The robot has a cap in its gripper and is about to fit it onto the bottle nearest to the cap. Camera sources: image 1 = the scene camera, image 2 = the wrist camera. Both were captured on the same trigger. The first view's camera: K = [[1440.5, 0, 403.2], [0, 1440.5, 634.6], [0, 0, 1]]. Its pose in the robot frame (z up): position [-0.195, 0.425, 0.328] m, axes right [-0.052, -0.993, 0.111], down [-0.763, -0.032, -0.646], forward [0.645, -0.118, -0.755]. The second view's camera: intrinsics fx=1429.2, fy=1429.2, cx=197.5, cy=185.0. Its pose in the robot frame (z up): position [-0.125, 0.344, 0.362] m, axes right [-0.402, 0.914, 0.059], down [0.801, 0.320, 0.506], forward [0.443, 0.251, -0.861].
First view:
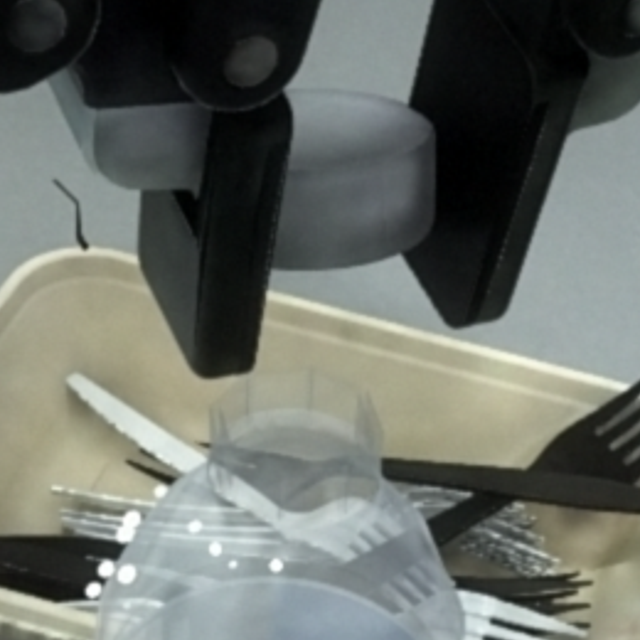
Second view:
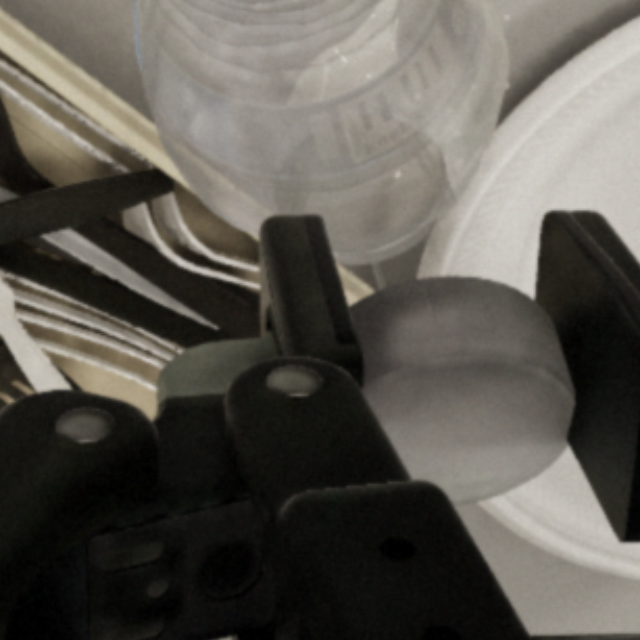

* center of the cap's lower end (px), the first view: (310, 225)
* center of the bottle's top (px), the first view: (298, 419)
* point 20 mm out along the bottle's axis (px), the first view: (307, 300)
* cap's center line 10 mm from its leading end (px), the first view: (307, 141)
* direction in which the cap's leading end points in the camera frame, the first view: [0.00, 0.80, 0.60]
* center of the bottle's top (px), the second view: (371, 224)
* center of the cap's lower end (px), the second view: (429, 355)
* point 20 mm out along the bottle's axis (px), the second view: (397, 308)
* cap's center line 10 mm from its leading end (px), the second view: (445, 425)
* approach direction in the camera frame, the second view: [-0.06, -0.51, 0.86]
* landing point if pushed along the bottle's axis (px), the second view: (382, 210)
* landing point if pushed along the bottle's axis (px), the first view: (295, 431)
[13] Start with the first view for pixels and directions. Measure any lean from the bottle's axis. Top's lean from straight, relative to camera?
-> 12° away from the camera.
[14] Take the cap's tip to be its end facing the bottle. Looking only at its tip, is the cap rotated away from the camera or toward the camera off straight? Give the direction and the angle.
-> Toward the camera, 12°
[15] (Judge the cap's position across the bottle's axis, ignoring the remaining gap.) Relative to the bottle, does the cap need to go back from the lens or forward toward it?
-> Back from the lens, 2.6 mm.
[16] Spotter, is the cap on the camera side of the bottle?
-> Yes
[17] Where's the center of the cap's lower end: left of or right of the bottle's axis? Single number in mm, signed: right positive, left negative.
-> -0.3
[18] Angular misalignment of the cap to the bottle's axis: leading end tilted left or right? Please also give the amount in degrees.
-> 6° right
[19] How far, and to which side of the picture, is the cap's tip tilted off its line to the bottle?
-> 6° to the right
